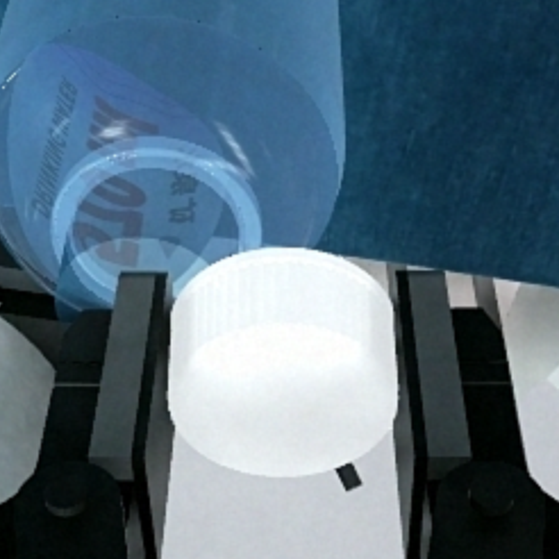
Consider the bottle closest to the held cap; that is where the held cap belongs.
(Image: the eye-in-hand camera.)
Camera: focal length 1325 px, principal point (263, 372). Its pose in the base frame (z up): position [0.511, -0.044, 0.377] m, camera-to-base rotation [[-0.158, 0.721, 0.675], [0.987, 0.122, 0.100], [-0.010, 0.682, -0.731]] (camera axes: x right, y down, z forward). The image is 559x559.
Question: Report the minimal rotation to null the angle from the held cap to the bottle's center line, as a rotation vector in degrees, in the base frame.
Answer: [1, -5, 0]

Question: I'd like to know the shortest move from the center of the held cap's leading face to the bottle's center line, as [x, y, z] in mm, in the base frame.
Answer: [0.4, -19.1, 0.0]

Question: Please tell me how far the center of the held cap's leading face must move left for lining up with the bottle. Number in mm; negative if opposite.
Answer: 19.0

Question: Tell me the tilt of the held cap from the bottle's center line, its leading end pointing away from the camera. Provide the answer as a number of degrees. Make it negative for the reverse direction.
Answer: -5.1

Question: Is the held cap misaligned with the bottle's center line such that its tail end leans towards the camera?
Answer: no

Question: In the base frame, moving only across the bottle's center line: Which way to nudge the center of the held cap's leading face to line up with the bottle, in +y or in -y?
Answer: -y

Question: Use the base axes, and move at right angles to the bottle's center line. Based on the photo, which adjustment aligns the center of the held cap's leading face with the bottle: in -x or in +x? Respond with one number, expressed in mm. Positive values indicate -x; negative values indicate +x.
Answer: -0.4

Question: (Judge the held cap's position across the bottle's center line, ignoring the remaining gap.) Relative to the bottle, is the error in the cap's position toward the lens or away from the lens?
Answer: Away from the lens

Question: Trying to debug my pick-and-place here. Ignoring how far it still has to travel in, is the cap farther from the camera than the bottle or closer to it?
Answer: Farther

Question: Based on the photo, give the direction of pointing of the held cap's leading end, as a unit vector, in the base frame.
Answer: [-0.09, -0.02, -1.00]

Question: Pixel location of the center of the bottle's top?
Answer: (156, 239)

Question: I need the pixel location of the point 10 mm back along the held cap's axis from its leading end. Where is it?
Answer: (283, 383)

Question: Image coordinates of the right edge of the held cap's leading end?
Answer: (395, 335)

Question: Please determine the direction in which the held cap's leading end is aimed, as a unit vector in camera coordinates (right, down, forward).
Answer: [0.01, -0.75, 0.67]

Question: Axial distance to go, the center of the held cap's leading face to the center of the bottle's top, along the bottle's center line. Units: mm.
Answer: 17.4 mm

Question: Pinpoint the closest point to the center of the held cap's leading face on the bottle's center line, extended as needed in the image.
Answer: (147, 314)

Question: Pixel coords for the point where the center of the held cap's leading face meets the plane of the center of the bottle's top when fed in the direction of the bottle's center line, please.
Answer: (282, 253)

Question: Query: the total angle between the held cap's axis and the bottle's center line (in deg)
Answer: 5.1
